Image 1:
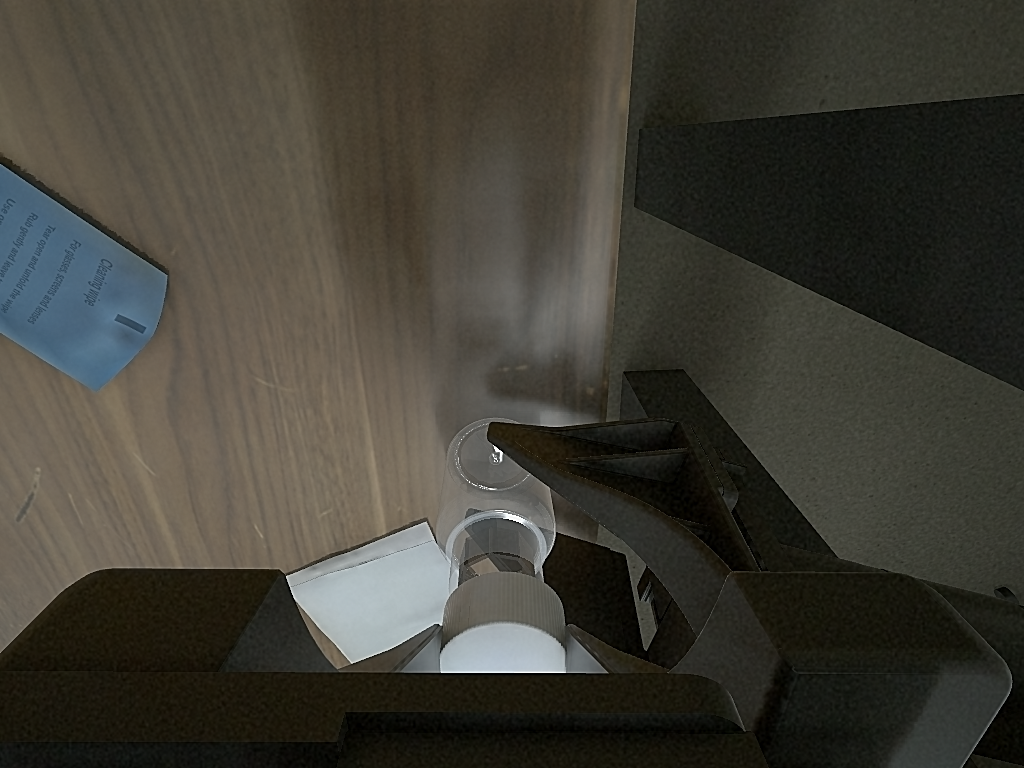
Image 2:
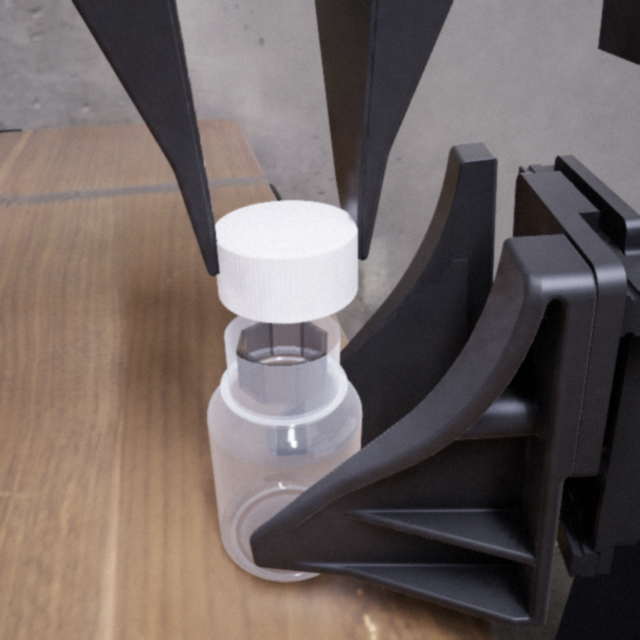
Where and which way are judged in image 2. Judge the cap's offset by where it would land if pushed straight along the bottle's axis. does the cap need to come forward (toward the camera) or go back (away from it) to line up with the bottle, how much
forward, 2 mm
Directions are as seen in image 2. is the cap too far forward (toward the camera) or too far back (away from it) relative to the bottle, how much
too far back, 2 mm
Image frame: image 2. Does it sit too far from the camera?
Yes.
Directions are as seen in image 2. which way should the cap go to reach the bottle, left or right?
left
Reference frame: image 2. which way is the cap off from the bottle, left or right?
right
